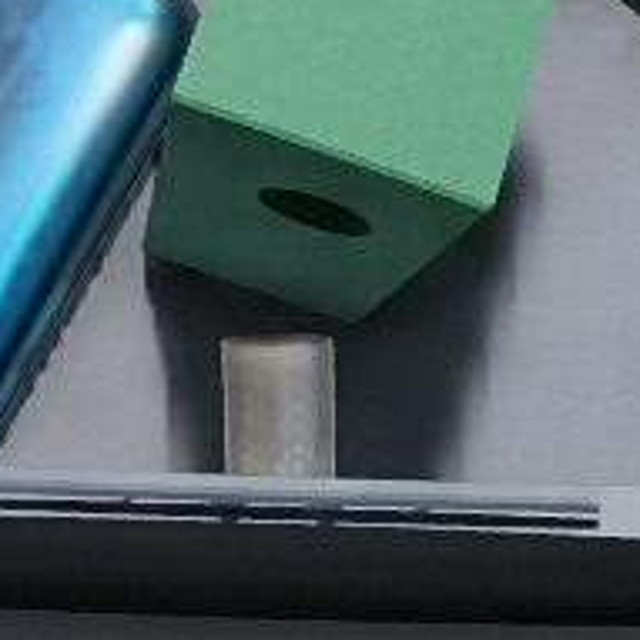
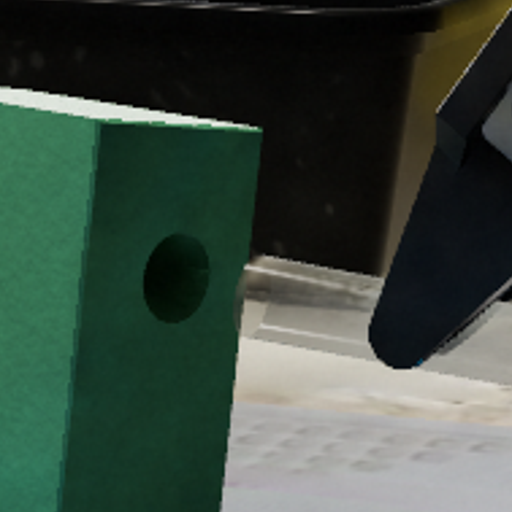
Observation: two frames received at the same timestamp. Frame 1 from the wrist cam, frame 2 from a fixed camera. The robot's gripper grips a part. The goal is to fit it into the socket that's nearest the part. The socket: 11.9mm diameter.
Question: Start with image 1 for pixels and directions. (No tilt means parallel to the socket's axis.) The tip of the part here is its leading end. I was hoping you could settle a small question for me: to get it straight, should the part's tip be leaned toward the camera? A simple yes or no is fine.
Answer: No

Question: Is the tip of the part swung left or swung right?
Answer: It's swung left.

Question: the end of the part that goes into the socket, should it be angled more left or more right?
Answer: right

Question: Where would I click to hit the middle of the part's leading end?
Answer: [277, 340]

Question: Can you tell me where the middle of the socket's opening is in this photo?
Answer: [314, 212]

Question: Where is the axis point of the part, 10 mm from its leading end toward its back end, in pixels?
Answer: [280, 441]

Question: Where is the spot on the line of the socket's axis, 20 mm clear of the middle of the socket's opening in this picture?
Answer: [252, 401]

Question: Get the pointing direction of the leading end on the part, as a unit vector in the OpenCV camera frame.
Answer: [-0.02, -1.00, 0.08]

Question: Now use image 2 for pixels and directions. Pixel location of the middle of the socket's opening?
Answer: [176, 278]

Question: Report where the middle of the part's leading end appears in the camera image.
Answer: [252, 296]

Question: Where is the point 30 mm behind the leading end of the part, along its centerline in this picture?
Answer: [470, 337]

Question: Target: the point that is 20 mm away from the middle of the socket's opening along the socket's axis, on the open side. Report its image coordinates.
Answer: [286, 301]

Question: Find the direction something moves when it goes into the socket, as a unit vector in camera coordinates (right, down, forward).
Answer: [-0.75, -0.16, 0.64]

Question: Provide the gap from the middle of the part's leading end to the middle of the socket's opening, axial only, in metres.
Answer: 0.013 m

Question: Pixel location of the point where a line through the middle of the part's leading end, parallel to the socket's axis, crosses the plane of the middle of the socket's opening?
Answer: [179, 280]

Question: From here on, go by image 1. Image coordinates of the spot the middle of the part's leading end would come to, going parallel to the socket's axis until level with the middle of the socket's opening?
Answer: [319, 214]
